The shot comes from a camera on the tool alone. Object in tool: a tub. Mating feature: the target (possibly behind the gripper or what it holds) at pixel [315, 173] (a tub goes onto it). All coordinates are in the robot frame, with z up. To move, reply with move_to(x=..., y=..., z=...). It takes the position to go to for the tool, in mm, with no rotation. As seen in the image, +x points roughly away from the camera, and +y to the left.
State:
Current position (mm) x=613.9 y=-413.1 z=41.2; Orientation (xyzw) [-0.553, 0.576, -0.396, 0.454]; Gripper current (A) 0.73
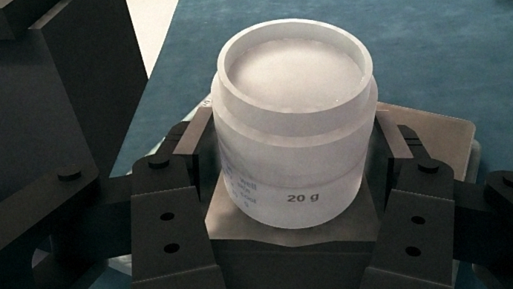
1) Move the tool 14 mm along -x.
move_to(x=599.9, y=-413.1, z=41.2)
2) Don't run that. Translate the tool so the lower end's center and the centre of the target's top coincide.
move_to(x=619.4, y=-420.9, z=34.8)
